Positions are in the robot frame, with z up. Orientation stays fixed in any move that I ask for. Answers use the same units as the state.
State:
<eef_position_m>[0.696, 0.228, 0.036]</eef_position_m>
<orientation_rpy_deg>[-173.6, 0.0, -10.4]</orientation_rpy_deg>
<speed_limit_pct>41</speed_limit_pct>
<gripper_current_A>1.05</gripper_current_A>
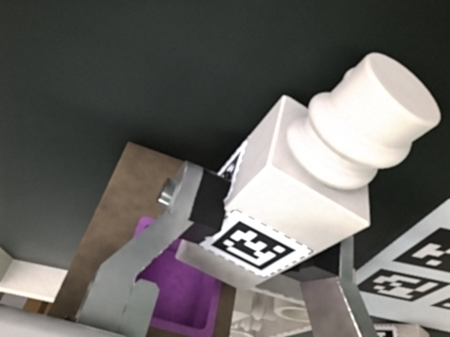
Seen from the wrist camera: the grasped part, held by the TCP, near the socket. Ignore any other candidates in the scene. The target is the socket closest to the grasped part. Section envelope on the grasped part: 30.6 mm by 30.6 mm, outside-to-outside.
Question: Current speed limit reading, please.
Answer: 41%
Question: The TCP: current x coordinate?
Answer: 0.696
